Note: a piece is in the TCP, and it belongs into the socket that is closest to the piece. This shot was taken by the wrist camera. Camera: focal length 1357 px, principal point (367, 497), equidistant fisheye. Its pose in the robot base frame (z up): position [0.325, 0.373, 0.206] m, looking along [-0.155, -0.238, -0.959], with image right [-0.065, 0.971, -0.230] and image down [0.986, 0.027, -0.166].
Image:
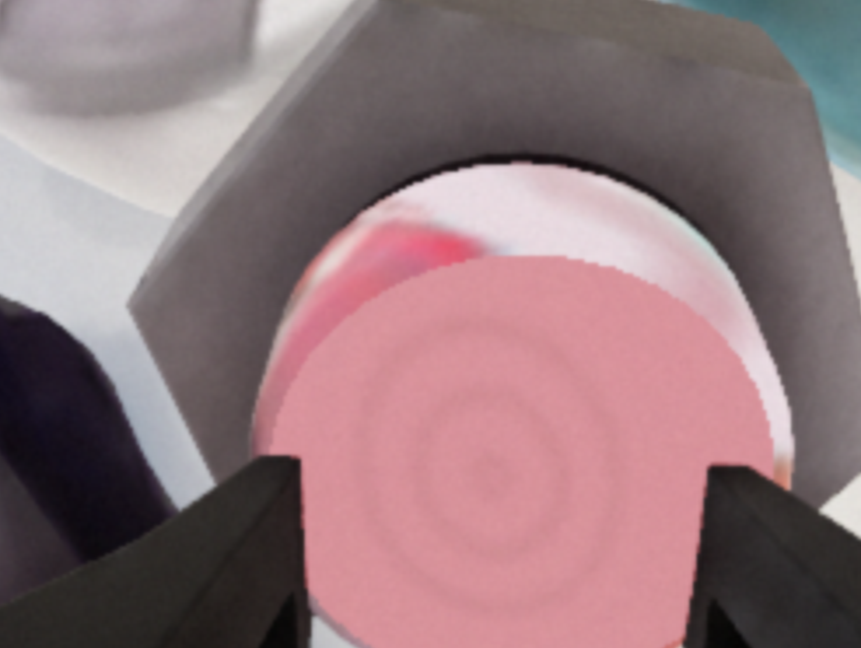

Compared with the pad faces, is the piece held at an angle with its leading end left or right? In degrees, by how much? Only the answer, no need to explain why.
0 degrees
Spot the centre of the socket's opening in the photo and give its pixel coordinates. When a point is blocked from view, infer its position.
(520, 377)
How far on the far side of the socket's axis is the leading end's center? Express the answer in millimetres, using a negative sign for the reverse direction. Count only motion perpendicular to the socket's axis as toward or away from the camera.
-2.4
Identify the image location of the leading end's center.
(516, 391)
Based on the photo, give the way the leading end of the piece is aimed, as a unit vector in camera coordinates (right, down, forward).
[0.07, -0.54, 0.84]
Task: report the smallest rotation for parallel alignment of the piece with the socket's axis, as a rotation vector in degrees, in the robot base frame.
[1, 0, -1]
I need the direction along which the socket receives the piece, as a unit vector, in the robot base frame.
[-0.67, -0.13, -0.73]
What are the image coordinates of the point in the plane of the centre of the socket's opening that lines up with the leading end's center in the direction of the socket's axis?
(516, 356)
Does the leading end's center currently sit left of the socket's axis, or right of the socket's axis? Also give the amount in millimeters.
0.4 mm left
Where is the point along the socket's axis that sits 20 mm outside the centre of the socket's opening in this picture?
(524, 483)
